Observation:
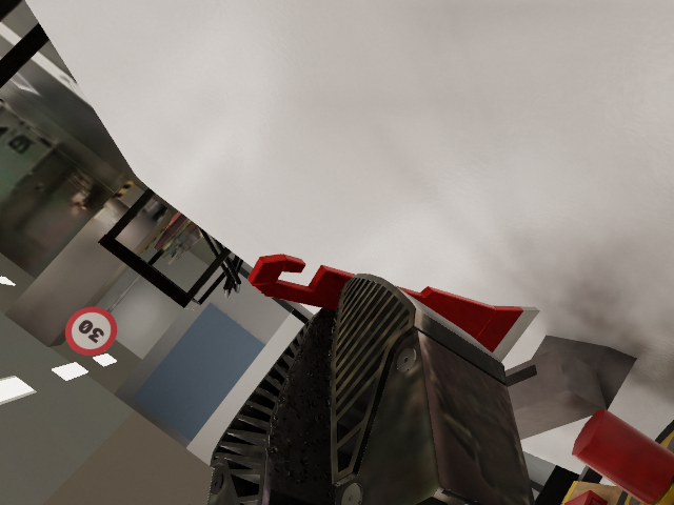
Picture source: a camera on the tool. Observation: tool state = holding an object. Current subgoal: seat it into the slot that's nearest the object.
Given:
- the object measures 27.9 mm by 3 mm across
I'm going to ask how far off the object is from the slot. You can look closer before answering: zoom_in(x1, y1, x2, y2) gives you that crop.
zoom_in(330, 200, 560, 430)
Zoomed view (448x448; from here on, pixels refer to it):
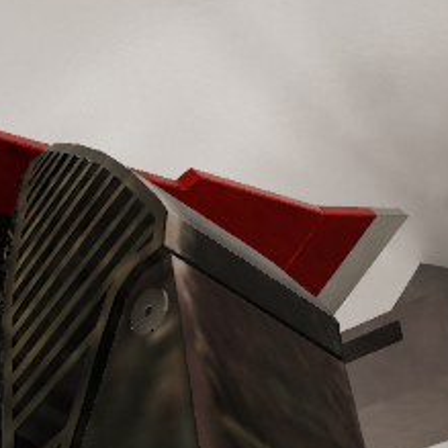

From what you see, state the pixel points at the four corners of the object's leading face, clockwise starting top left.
(399, 207), (409, 215), (333, 316), (324, 307)

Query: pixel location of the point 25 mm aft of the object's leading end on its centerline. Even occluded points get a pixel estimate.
(307, 248)

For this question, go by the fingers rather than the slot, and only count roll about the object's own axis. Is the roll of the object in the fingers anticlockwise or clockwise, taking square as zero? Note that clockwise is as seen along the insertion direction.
anticlockwise

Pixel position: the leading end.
(366, 262)

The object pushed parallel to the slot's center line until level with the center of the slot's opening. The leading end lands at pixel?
(373, 266)

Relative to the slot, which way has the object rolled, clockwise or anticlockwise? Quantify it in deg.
29.3° anticlockwise

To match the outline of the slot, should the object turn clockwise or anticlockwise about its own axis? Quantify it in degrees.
29.3° clockwise

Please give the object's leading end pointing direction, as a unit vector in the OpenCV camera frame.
[0.70, 0.22, 0.68]

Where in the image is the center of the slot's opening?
(343, 354)

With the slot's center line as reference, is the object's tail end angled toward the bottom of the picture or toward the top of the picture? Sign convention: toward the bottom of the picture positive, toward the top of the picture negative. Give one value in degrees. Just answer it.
8.4

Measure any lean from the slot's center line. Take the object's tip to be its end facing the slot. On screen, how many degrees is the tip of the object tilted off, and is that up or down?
8.4°, up

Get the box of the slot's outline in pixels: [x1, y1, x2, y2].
[288, 319, 403, 386]

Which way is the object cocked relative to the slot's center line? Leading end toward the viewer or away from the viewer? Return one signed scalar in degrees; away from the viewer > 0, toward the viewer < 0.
15.6

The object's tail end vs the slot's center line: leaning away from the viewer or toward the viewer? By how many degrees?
15.6° toward

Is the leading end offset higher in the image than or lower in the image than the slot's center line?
higher

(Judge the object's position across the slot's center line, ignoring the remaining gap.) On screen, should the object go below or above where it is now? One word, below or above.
below
